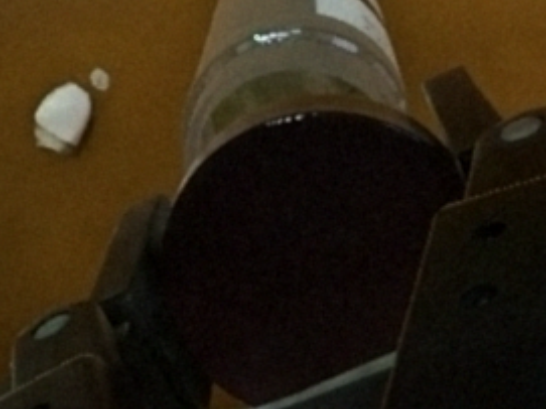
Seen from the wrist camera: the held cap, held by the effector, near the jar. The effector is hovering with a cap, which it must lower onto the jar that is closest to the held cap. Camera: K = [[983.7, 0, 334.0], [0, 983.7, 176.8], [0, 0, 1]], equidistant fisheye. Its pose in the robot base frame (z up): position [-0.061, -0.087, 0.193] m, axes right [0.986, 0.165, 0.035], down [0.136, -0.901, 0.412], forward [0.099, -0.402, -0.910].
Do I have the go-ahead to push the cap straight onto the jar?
Not yet. Swing the cap's tail end 8.6° to the far side, pivoting on its leading end. Move the cap 4.1 mm left. Then guide it straight on.
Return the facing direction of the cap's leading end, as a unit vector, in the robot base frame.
[0.05, -0.14, -0.99]
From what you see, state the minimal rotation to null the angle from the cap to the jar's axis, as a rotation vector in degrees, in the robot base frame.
[8, 3, 0]
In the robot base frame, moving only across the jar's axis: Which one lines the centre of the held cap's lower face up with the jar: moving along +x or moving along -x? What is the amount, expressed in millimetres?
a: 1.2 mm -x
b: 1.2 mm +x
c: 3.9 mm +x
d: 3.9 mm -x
d
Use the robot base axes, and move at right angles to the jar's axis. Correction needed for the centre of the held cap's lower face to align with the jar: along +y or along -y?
-y
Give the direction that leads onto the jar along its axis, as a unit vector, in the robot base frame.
[0.00, 0.00, -1.00]
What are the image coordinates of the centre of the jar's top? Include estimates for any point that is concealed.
(297, 166)
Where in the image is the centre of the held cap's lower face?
(326, 247)
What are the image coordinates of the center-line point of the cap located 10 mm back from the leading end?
(326, 273)
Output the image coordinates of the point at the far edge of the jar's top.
(300, 266)
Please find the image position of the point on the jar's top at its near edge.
(293, 56)
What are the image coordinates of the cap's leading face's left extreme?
(170, 250)
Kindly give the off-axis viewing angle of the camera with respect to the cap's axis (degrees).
19.9
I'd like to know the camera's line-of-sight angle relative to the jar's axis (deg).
23.7
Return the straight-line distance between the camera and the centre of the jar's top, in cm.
16.5 cm
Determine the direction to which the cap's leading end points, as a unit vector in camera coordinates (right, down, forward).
[-0.01, -0.27, 0.96]
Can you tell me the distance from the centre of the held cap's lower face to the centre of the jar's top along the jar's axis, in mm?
29.9
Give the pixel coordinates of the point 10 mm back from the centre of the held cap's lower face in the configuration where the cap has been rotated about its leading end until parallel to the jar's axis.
(328, 283)
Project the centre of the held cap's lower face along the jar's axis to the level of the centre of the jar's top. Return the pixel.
(321, 162)
